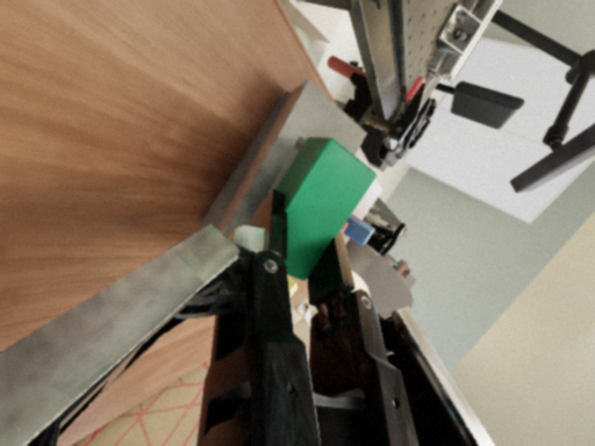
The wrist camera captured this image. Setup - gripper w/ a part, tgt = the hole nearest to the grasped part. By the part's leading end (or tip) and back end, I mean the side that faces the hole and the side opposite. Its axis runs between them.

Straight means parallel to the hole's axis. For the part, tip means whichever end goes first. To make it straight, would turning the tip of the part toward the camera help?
Yes
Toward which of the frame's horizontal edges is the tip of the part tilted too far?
Toward the top edge
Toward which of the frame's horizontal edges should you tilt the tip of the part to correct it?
Toward the bottom edge
